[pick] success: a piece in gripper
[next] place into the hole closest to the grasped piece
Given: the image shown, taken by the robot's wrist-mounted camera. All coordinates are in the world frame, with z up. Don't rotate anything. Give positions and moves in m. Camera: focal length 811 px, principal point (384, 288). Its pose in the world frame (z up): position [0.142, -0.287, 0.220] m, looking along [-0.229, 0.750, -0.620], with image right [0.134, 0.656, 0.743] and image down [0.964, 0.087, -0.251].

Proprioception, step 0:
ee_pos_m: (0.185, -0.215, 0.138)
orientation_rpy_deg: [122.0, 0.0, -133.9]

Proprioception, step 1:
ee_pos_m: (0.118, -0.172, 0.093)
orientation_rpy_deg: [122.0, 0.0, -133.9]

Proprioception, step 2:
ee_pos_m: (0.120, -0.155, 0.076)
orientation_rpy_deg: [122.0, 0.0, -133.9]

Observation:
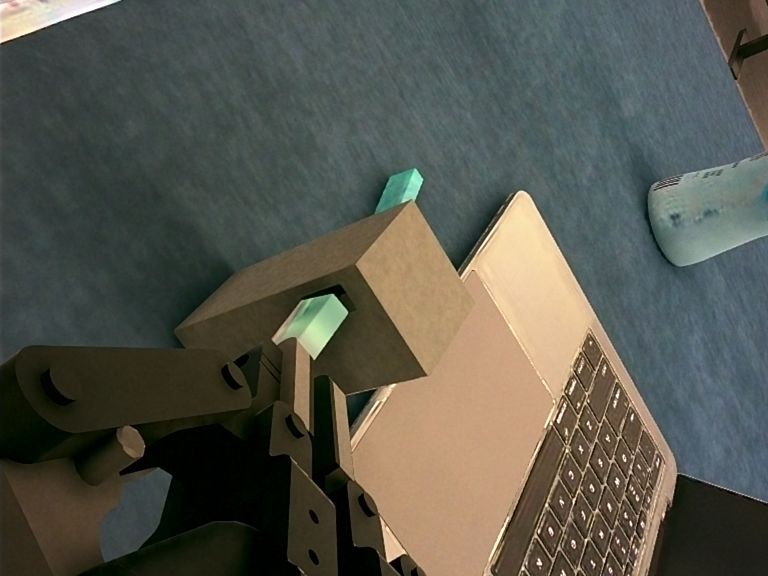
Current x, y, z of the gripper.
(0.120, -0.155, 0.076)
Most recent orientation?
[122.0, 0.0, -133.9]
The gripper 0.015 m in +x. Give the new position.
(0.135, -0.155, 0.076)
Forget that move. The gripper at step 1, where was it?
(0.118, -0.172, 0.093)
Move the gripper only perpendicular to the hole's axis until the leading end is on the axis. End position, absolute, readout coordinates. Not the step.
(0.121, -0.154, 0.074)
